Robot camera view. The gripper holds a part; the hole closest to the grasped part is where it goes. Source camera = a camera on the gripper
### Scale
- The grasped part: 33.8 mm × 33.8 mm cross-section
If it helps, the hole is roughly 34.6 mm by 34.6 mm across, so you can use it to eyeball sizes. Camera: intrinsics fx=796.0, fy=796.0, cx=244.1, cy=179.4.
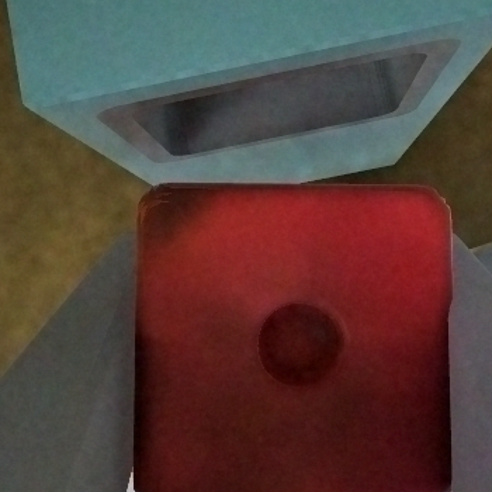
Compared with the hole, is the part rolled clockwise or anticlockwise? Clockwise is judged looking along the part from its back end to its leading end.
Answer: clockwise
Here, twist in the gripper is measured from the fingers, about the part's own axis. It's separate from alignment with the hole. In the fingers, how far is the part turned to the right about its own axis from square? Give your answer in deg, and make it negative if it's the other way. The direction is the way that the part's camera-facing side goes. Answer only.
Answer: 7
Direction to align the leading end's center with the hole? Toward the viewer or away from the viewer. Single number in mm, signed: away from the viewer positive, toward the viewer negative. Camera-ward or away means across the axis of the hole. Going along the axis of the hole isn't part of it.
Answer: 4.9
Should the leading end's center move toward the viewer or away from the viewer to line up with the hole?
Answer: away
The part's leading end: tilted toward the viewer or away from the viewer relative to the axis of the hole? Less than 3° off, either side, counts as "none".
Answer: none
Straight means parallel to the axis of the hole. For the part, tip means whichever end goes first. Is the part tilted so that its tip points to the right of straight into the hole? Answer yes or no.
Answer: yes
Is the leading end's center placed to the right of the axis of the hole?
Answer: no
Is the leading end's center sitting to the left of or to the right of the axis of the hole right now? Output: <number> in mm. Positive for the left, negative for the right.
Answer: 2.2
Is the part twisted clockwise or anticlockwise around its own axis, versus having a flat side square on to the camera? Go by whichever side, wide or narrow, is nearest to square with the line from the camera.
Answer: clockwise
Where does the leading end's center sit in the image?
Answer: [279, 194]
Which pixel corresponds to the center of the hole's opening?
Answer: [281, 112]
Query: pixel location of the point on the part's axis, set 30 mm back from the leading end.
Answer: [280, 441]
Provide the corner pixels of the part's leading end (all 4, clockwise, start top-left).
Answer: [139, 179], [453, 182], [377, 205], [152, 203]
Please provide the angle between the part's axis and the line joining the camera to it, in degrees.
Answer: 85°
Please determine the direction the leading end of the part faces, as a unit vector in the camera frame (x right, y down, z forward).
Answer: [0.00, -0.99, 0.11]
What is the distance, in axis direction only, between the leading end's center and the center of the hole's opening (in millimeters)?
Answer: 11.2 mm
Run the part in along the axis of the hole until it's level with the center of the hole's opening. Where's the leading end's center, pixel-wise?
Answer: [262, 108]
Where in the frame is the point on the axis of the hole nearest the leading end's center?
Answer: [297, 195]
